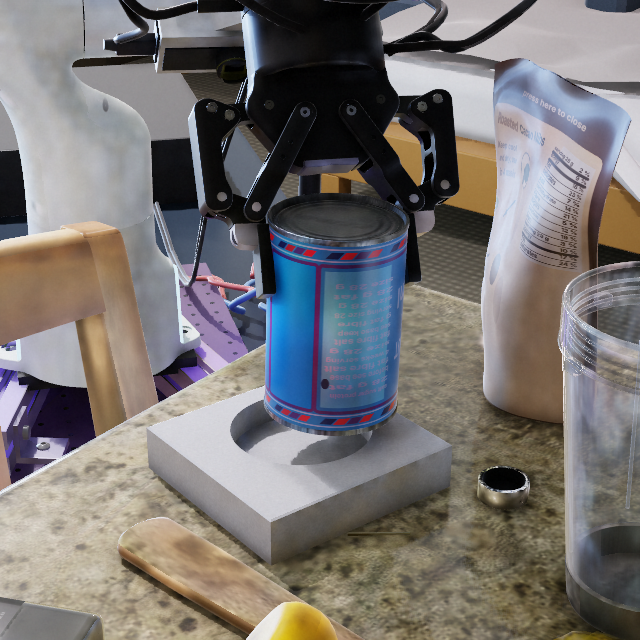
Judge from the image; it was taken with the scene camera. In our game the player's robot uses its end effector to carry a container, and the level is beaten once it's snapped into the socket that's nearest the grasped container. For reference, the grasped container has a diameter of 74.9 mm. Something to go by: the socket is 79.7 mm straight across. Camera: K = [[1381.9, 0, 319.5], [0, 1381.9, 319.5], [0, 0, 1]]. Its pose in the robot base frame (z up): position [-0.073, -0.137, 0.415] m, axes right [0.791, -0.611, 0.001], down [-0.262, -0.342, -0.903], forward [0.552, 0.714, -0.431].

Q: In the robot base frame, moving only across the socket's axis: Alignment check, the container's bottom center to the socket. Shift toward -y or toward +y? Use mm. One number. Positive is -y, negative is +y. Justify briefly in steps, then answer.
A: Move to the right ≈ -16.4 mm, along [0.79, -0.61, 0.00]
Move further from the camera ≈ -4.6 mm, along [0.61, 0.79, 0.00]
y: -16.4 × -0.61 + -4.6 × 0.79 = 6.4 mm
Answer: -6.4

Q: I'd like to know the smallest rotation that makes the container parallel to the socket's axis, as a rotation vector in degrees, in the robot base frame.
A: [0, -2, 0]

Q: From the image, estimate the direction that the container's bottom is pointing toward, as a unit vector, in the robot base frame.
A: [-0.04, 0.00, -1.00]

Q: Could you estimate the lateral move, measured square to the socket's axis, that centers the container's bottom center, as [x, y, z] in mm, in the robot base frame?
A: [-15.8, 6.4, 0.0]

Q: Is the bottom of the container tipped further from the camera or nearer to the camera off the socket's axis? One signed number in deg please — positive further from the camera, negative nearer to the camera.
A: -1

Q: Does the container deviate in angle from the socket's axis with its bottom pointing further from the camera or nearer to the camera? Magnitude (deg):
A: 1 degree nearer

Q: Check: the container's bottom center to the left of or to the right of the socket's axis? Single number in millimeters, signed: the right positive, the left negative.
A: +16.4

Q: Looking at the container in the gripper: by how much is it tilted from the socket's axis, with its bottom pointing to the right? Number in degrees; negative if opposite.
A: -2

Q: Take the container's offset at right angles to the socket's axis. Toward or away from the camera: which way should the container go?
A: Toward the camera

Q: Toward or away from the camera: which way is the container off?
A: Away from the camera

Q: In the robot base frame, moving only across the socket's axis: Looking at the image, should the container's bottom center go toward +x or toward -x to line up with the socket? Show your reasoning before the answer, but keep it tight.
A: Move to the right ≈ -16.4 mm, along [0.79, -0.61, 0.00]
Move further from the camera ≈ -4.6 mm, along [0.61, 0.79, 0.00]
x: -16.4 × 0.79 + -4.6 × 0.61 = -15.8 mm
Answer: -x
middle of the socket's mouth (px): [301, 427]
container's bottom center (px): [330, 403]
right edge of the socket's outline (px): [372, 427]
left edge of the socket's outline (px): [230, 427]
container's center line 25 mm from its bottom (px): [332, 363]
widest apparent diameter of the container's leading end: 134 px
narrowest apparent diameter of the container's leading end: 62 px
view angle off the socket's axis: 60 degrees

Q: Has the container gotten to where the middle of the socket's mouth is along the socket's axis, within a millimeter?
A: no
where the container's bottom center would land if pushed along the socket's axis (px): [330, 423]
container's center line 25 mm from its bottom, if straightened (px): [330, 363]
